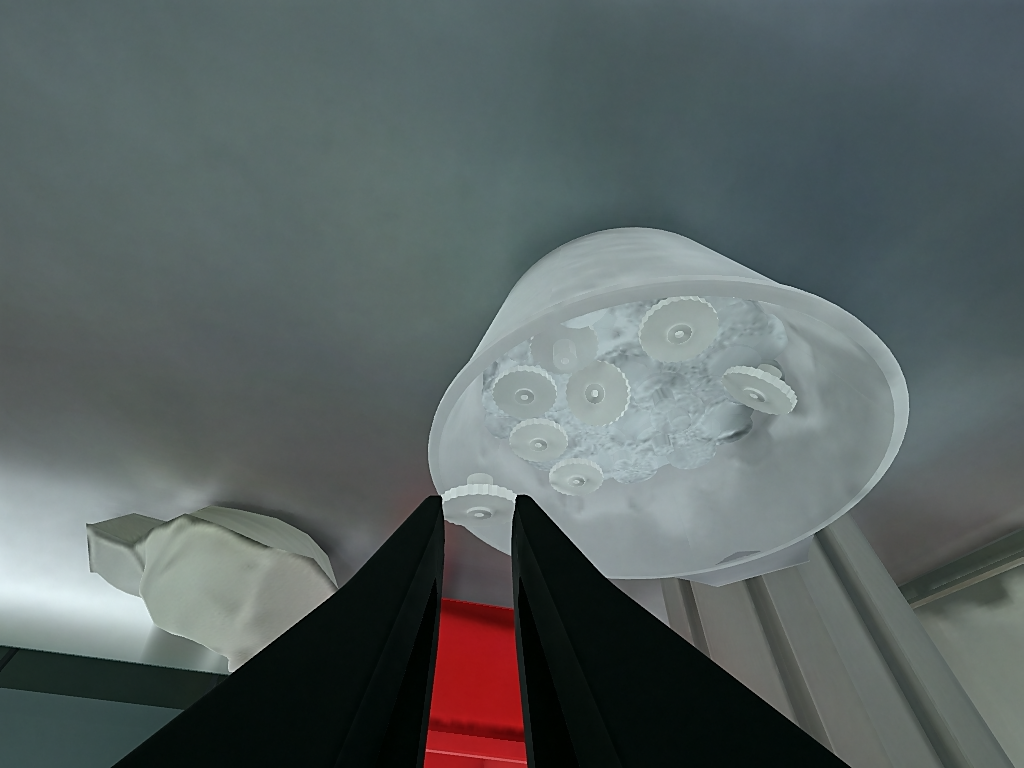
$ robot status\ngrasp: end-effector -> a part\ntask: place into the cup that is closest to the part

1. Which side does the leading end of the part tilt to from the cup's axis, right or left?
left

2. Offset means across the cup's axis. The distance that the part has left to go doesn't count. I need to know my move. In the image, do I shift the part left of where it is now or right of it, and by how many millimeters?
Right of it, 34.3 mm

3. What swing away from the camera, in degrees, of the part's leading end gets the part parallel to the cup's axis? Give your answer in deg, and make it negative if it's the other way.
+10

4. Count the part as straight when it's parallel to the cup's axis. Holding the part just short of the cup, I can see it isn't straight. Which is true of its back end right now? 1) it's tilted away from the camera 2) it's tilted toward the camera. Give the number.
1

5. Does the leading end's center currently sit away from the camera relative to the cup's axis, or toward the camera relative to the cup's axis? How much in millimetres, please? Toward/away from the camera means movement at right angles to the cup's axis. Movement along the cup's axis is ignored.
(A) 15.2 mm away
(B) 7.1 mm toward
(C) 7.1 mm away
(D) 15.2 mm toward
B

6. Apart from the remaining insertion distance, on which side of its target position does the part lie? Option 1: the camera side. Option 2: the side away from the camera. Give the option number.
1

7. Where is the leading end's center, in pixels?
[480, 479]

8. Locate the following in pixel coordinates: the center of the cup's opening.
[644, 482]

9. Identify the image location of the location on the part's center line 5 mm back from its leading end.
[479, 502]

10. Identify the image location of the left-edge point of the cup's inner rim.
[444, 486]

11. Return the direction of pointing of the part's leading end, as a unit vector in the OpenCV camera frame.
[-0.03, -0.76, 0.65]

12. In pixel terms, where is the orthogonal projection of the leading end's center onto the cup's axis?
[647, 496]

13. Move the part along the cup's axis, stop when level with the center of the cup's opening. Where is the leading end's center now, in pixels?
[482, 465]
